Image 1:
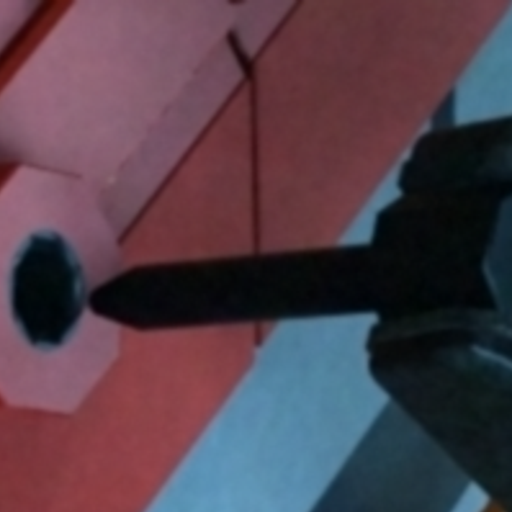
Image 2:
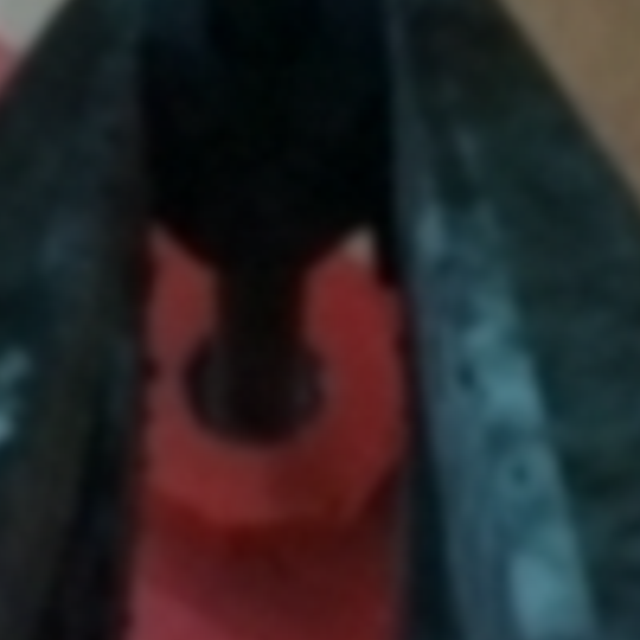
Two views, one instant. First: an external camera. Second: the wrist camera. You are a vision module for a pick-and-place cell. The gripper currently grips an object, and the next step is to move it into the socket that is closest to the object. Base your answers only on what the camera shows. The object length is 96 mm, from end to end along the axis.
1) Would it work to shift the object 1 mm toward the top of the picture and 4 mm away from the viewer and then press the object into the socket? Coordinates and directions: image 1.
No. That move goes the wrong way. Tilt the object's rear end 8 degrees away from the viewer, pivoting on its leading end. Shift the object 1 mm toward the top of the picture and 4 mm toward the viewer. Then guide it straight in.
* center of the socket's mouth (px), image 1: (46, 290)
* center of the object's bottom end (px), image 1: (96, 302)
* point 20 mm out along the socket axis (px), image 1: (223, 282)
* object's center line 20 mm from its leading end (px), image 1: (253, 288)
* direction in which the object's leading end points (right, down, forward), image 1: [-0.64, -0.01, 0.77]
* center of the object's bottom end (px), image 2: (258, 429)
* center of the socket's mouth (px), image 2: (254, 382)
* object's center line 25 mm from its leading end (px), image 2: (259, 283)
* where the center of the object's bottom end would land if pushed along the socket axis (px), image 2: (258, 436)
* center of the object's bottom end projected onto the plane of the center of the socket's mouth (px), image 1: (77, 302)
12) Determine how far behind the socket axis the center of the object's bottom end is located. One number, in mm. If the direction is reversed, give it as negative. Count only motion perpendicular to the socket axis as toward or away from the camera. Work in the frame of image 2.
-4
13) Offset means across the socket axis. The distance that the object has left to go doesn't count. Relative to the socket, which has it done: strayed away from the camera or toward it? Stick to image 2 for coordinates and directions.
toward
